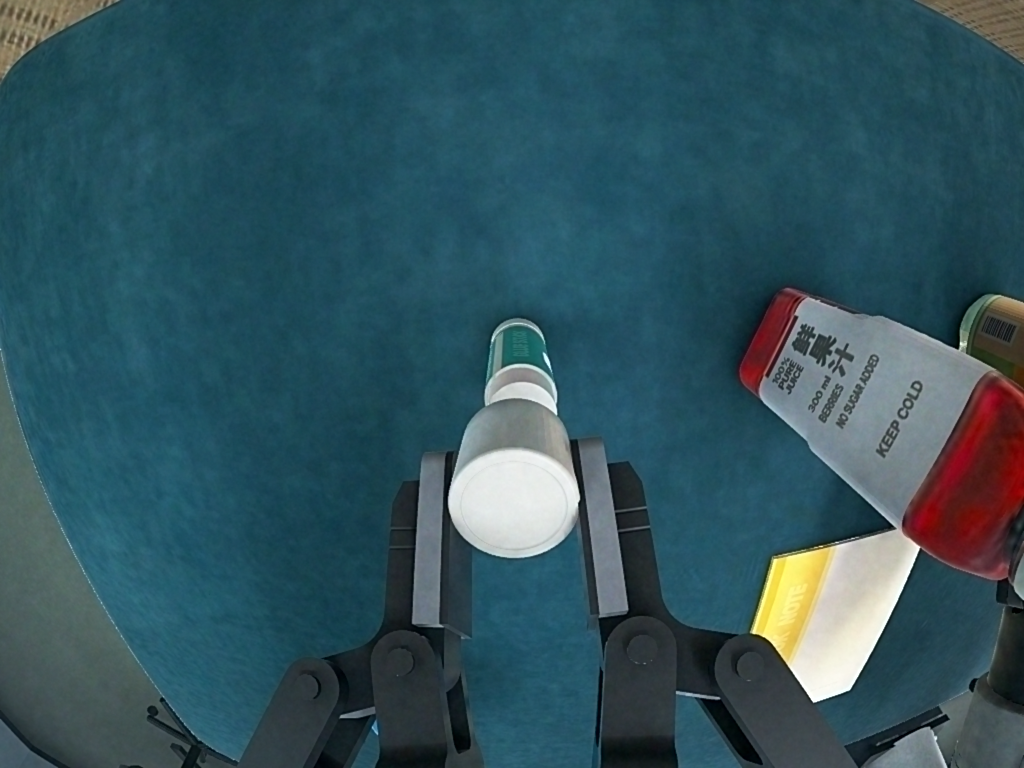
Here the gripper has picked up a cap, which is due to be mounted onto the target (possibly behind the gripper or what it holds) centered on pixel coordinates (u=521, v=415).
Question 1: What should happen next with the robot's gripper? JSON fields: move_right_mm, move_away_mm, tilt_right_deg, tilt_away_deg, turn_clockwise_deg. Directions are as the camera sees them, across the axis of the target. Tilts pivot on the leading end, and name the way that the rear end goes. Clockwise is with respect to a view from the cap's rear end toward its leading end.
{"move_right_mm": 1.8, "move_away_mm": 7.7, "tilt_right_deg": 1, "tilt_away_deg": 1, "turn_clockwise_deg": 0}

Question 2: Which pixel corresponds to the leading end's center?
[515, 447]

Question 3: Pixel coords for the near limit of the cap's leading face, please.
[514, 397]

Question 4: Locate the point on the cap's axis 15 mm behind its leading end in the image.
[514, 479]

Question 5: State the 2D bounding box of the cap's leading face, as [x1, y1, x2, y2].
[462, 397, 568, 493]

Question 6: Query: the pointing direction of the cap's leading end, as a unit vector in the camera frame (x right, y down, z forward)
[0.02, -0.32, 0.95]

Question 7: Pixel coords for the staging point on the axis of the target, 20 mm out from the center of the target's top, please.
[523, 444]

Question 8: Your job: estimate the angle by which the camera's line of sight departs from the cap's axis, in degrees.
26°

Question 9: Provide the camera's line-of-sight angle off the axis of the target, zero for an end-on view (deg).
24°

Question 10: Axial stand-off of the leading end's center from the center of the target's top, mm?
36.5 mm

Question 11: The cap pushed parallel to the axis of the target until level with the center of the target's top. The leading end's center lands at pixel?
[515, 392]
